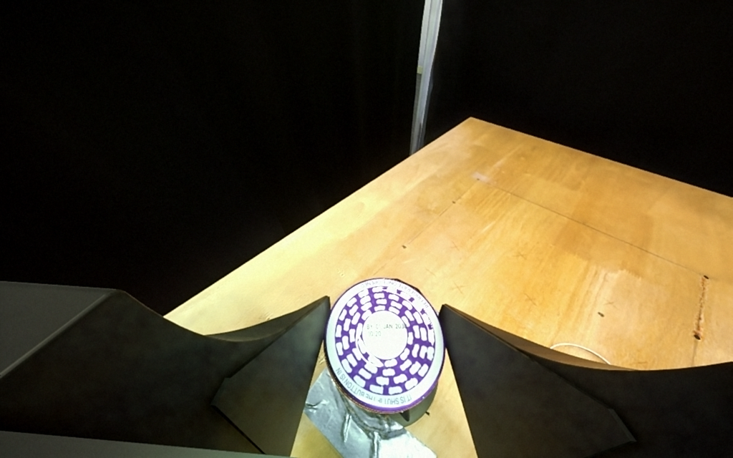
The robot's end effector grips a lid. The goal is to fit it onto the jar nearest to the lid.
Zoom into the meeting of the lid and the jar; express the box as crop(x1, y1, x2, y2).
crop(270, 188, 540, 458)
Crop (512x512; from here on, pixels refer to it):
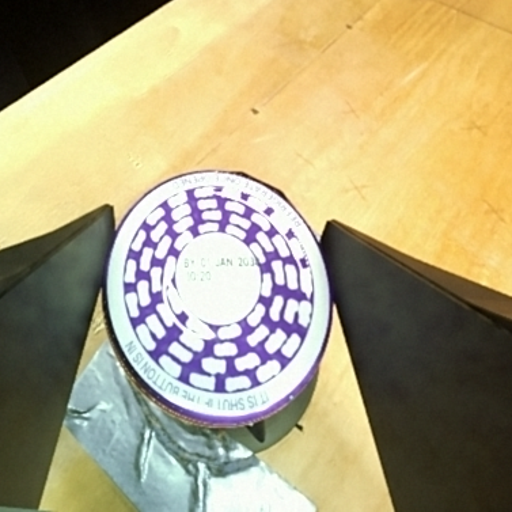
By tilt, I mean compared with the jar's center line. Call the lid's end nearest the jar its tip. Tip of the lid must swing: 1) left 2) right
2
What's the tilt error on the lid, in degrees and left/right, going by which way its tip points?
6° left
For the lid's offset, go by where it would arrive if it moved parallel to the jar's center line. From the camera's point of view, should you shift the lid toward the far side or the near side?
The far side
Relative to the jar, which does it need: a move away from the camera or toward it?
away
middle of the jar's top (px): [225, 252]
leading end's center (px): [215, 281]
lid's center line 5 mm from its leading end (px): [217, 277]
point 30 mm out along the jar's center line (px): [228, 217]
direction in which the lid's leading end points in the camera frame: [-0.06, 0.61, 0.79]
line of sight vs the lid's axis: 14°
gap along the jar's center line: 7.4 mm
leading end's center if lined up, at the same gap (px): [225, 245]
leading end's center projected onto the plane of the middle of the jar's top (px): [215, 288]
